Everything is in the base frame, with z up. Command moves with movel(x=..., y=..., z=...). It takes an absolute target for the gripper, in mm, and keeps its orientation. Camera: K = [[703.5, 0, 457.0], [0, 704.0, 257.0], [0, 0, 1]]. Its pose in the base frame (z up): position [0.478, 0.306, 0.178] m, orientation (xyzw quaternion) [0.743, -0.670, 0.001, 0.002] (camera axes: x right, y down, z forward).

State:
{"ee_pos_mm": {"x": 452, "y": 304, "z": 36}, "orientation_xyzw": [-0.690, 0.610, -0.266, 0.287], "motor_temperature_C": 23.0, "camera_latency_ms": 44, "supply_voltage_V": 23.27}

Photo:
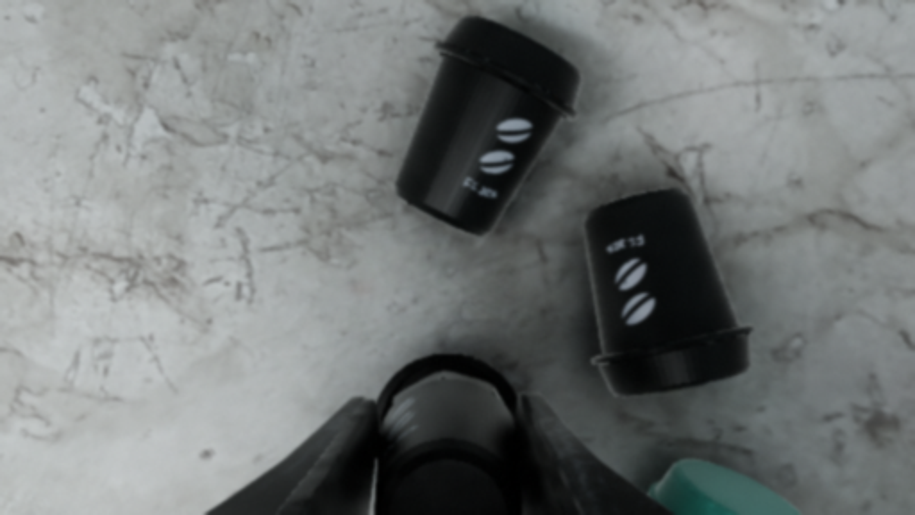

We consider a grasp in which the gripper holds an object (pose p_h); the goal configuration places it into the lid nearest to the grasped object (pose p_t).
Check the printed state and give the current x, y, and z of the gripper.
{"x": 452, "y": 304, "z": 36}

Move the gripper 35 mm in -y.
movel(x=452, y=269, z=36)

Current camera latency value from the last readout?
44 ms
